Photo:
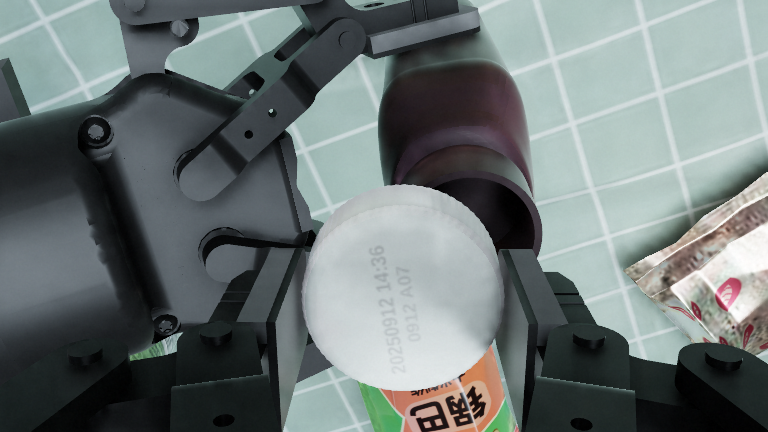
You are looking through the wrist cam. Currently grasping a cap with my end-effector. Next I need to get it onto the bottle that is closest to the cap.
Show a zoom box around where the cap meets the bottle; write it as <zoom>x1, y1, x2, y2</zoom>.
<zoom>170, 12, 590, 432</zoom>
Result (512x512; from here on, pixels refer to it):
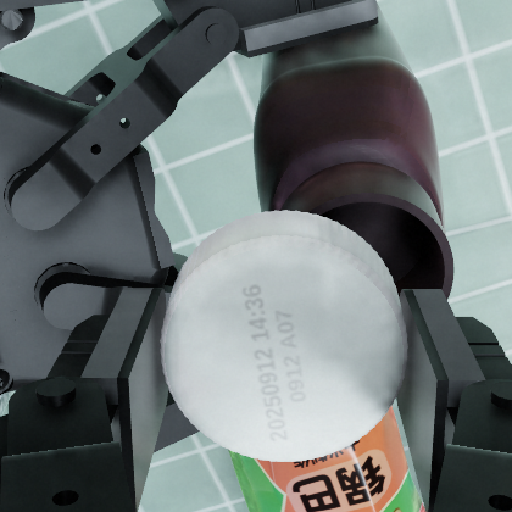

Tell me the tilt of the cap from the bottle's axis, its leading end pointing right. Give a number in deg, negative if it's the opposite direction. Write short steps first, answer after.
Leading end at (284, 319)
10 mm back along its center line: (283, 343)
If it were straight, that would be at (284, 348)
The difference has a component of 0.2 px left
At about 5.89 px/mm, that's 0.2 / 5.89 = 0.0 mm
Its back end leans asin(0.0 / 10) = 0° that way
=> 0

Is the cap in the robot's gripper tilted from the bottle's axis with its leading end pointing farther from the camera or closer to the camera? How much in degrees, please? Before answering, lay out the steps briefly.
If it were straight, the cap would be seen about 30° from end-on
It's seen about 24° from end-on
Its back end leans 30 - 24 = 6° closer to the camera, so its leading end points farther from the camera
=> 6° farther

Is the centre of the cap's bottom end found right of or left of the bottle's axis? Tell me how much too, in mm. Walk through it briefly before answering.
Leading end at (284, 319), bottle at (363, 276)
Gap along the axis ≈ 14.3 mm
Pushed straight on, it lands at (283, 283)
Its miss has a component of 80.2 px left
Scale that way ≈ 5.16 px/mm
Offset = 80.2 / 5.16 = 15.5 mm
=> 15.5 mm left
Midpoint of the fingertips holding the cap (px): (281, 351)
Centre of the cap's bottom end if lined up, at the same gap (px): (370, 312)
